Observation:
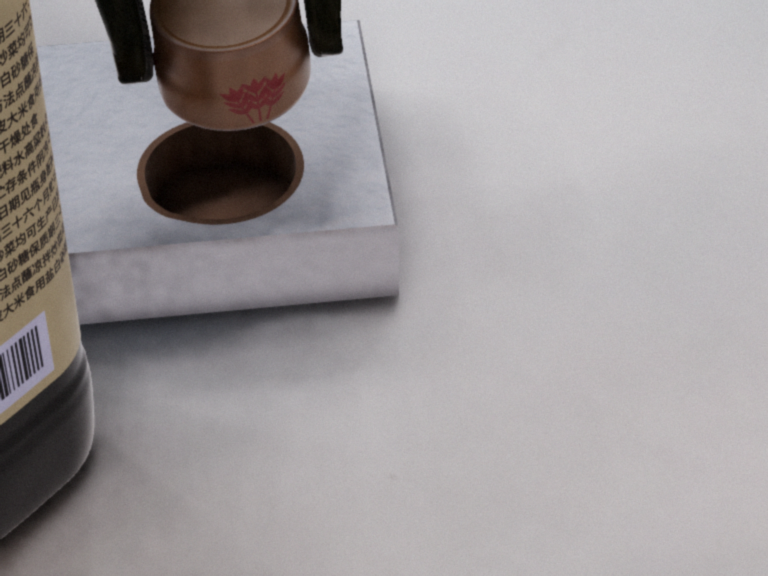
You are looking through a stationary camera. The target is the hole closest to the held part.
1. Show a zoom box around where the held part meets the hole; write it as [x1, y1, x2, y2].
[50, 0, 430, 380]
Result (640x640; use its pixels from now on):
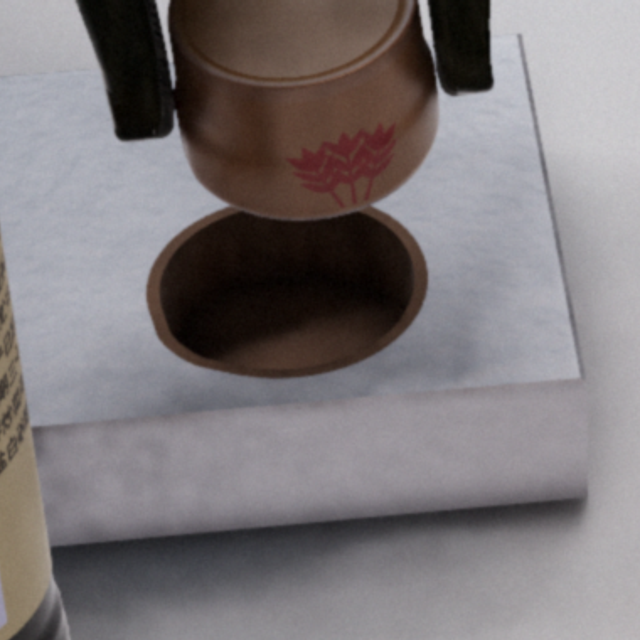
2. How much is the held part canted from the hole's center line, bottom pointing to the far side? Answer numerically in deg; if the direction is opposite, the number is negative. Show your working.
If it were straight, the held part would be seen about 52° from end-on
It's seen about 48° from end-on
Its upper end leans 52 - 48 = 4° to the near side, so its bottom points to the far side
=> 4
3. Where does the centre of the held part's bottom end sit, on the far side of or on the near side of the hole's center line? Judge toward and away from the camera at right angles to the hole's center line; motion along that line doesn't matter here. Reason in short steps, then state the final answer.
Bottom at x=311, y=134, hole at x=285, y=284
Gap along the axis ≈ 26.7 mm
Pushed straight in, it lands at x=323, y=290
Its miss has a component of 9.6 px to the near side
Scale that way ≈ 4.8 px/mm
Offset = 9.6 / 4.8 = 2.0 mm
=> near side
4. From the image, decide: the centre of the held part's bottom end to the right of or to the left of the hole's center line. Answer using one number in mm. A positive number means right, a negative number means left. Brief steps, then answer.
Bottom at x=311, y=134, hole at x=285, y=284
Gap along the axis ≈ 26.7 mm
Pushed straight in, it lands at x=323, y=290
Its miss has a component of 37.3 px right
Scale that way ≈ 7.42 px/mm
Offset = 37.3 / 7.42 = 5.0 mm
=> 5.0
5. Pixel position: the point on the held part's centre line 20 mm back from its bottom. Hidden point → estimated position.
x=293, y=17
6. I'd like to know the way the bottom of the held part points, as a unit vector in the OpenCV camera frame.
[0.06, 0.66, 0.75]
